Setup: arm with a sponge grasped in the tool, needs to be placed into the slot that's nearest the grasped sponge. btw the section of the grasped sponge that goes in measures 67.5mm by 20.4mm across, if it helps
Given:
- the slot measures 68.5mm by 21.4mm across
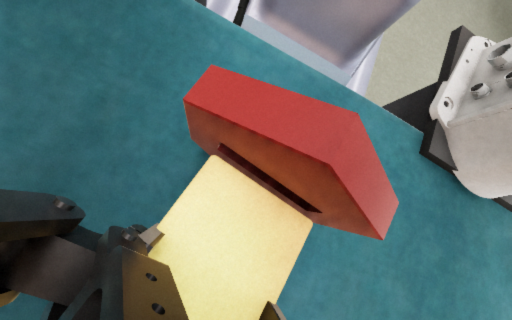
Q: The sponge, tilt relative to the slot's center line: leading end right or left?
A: left
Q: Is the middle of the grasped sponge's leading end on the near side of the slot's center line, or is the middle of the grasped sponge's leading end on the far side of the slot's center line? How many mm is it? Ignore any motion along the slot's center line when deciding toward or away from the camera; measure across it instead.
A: Can't tell exactly from this view: somewhere between 5.0 mm to the near side and 7.0 mm to the far side. I'd look again from closer, or from another side.
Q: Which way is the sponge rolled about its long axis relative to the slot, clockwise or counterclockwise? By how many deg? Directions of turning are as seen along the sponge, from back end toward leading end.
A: 0°
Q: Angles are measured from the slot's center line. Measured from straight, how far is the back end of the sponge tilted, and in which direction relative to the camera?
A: 7°, toward the camera
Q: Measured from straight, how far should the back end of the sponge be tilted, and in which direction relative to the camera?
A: 7°, away from the camera
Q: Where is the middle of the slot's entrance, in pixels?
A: (267, 179)
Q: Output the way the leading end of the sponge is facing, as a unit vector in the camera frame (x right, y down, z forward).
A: [0.49, -0.78, 0.38]
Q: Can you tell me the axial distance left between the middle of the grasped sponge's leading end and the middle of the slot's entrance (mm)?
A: 7.3 mm
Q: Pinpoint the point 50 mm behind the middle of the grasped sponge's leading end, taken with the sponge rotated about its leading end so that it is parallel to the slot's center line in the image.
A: (209, 272)
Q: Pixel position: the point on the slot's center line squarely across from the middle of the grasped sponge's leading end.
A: (261, 190)
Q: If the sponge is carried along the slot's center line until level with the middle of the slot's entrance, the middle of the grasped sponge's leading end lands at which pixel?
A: (266, 179)
